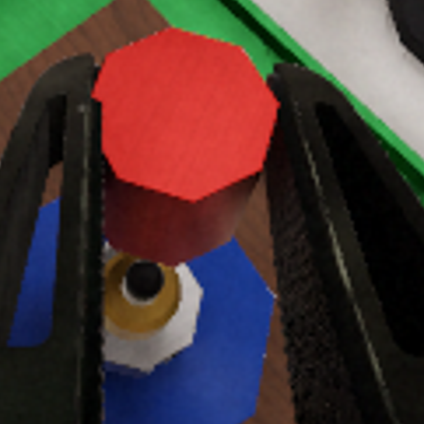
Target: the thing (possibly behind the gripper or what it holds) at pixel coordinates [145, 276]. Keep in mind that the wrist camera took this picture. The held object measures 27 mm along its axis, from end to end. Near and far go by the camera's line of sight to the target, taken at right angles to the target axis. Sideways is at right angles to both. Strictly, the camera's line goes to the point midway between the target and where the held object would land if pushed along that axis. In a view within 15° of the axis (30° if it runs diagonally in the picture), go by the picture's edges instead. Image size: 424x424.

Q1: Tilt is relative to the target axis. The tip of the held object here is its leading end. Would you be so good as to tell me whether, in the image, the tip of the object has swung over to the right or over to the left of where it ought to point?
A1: It has swung 4° over to the right.
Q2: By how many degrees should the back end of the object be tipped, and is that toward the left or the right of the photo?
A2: 4°, toward the right.
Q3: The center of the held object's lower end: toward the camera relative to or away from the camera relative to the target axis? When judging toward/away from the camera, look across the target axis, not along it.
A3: away
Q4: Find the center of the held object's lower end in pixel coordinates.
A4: (165, 190)
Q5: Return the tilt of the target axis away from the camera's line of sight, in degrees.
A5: 14 degrees
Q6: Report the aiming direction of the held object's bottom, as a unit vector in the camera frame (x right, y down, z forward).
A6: [-0.02, 0.39, 0.92]
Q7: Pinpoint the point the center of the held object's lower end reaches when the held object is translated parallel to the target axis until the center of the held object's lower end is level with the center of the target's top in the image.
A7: (151, 224)
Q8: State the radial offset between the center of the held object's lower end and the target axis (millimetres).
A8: 10 mm
